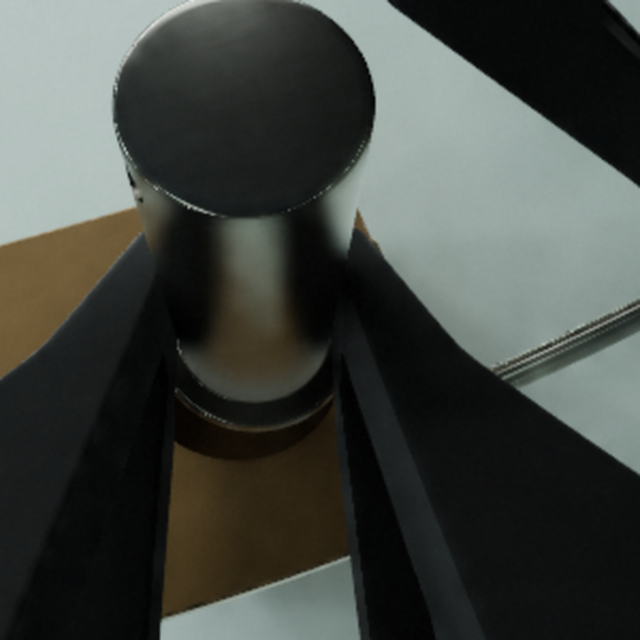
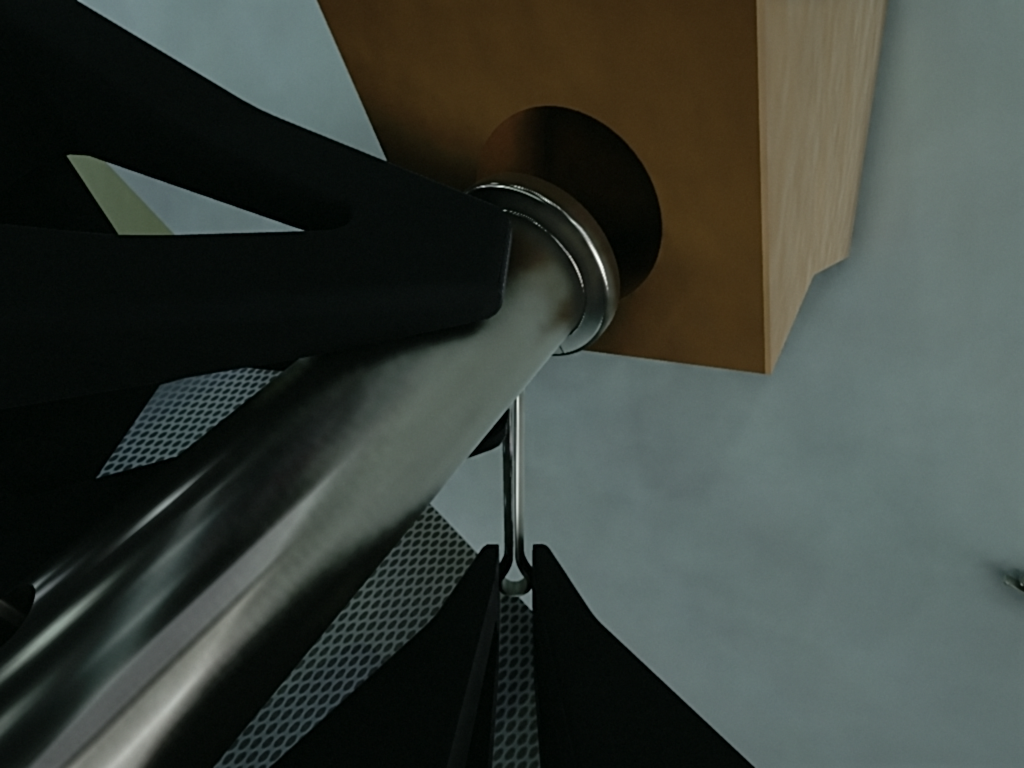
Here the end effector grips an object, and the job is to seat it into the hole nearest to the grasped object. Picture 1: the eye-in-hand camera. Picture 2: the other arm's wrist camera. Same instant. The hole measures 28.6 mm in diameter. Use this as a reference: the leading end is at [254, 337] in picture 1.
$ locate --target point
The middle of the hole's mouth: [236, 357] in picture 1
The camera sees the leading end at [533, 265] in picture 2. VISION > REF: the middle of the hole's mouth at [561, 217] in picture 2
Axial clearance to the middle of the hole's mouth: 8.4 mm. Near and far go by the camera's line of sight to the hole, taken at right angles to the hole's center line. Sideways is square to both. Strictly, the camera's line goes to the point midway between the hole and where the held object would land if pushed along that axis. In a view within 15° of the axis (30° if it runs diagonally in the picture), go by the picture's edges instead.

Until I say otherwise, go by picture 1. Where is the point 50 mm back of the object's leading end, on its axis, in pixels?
[247, 177]
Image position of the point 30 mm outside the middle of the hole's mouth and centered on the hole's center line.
[229, 290]
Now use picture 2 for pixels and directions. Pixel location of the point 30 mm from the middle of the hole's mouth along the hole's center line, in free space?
[423, 349]
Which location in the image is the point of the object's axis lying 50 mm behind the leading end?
[209, 587]
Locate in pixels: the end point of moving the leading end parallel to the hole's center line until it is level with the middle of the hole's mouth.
[564, 234]
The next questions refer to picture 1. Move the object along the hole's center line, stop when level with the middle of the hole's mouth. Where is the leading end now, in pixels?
[254, 353]
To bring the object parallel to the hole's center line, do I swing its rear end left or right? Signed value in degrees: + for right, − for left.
0
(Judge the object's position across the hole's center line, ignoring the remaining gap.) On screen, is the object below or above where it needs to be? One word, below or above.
above
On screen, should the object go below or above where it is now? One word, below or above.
below
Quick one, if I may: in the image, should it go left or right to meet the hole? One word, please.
left
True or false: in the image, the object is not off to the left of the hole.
True
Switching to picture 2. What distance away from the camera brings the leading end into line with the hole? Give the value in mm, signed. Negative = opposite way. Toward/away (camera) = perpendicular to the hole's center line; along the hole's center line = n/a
-2
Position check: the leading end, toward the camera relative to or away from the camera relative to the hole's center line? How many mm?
Away, 2 mm
